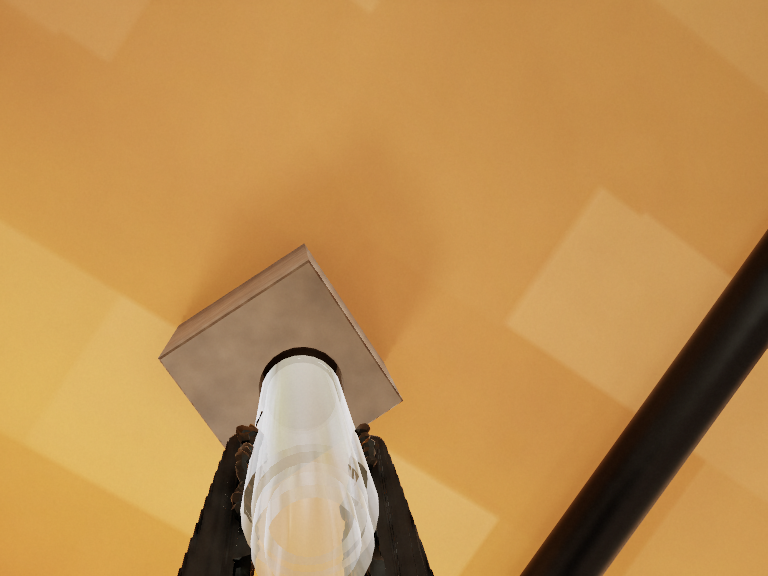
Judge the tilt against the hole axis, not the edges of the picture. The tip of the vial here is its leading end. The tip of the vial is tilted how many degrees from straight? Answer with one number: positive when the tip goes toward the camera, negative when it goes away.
-5°

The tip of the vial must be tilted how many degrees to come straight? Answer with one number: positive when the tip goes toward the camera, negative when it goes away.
+5°

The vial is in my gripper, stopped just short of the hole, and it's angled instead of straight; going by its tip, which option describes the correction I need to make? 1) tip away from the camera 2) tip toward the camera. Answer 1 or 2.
2

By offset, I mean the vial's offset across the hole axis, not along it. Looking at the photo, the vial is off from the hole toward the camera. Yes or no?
Yes
